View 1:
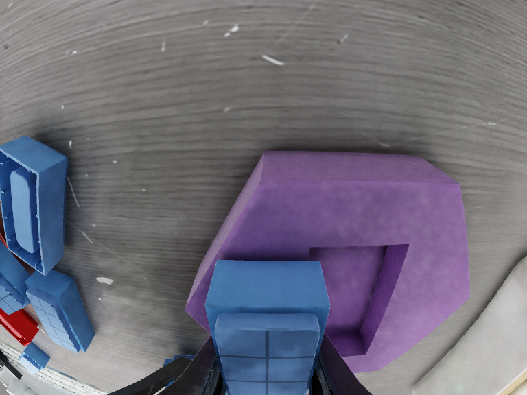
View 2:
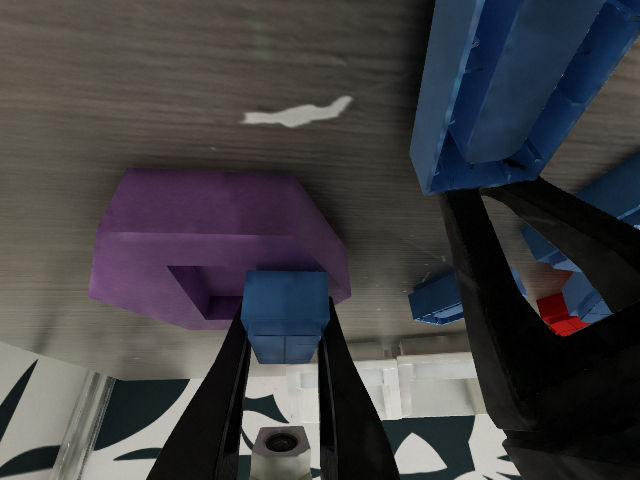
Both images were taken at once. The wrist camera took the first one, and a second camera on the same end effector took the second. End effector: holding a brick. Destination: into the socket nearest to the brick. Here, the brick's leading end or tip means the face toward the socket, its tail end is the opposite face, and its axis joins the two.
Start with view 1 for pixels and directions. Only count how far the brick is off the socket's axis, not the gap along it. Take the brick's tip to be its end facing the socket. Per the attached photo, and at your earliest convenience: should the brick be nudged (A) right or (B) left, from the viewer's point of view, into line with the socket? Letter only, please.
A
